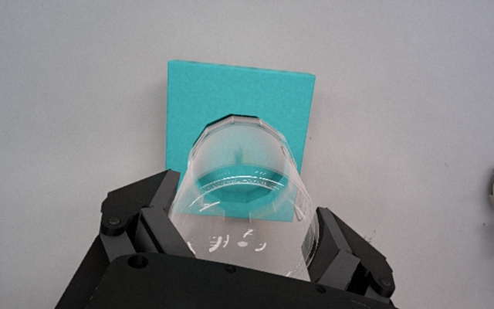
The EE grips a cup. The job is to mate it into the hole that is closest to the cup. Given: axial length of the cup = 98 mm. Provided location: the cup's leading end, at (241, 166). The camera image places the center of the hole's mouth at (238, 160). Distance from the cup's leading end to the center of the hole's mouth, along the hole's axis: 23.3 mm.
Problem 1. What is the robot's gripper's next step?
Move the cup 2.2 mm left and 3.4 mm away from the camera. Then slide it straight in.

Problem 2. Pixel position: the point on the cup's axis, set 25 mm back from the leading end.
(241, 179)

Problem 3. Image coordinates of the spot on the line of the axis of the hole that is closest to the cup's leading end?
(238, 171)

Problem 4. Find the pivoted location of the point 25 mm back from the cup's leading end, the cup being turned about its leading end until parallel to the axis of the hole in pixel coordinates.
(241, 179)

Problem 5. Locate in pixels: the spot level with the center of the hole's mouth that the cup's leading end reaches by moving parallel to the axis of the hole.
(241, 156)
